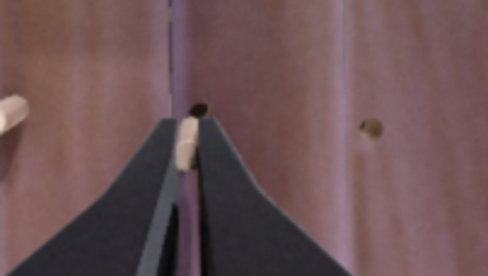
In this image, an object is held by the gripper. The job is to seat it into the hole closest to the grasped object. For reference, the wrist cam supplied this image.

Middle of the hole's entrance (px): (200, 115)
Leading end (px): (190, 129)
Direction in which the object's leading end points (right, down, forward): [-0.03, 0.02, 1.00]
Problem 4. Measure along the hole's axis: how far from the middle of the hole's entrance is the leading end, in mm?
Hard to tell from nearly end-on: roughly 0 to 12 mm. A look from the side would settle it.
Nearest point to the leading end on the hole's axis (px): (201, 116)
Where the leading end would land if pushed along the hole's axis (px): (190, 127)
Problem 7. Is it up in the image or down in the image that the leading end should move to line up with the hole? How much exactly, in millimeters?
Up, 2.8 mm
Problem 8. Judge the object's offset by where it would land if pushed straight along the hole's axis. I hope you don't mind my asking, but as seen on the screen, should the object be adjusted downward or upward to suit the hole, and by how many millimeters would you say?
Upward, 2.8 mm
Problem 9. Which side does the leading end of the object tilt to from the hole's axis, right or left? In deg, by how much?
Right, 4°
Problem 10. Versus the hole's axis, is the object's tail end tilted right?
No
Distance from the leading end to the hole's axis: 3.7 mm
